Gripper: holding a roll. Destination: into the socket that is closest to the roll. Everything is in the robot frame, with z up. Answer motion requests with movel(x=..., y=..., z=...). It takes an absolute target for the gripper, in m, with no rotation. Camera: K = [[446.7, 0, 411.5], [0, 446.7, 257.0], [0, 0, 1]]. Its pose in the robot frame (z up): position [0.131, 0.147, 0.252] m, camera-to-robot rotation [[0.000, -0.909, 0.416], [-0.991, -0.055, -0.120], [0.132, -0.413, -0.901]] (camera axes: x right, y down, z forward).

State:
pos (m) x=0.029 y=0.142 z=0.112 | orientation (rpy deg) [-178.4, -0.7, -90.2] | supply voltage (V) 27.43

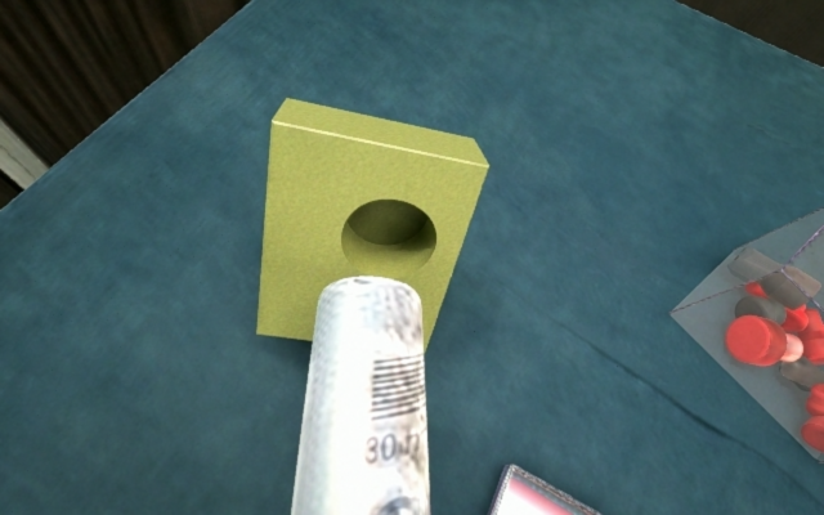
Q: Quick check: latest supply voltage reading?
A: 27.43 V

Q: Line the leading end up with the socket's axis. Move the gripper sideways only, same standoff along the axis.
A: movel(x=0.032, y=0.135, z=0.117)

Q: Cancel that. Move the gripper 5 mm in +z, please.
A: movel(x=0.029, y=0.142, z=0.117)
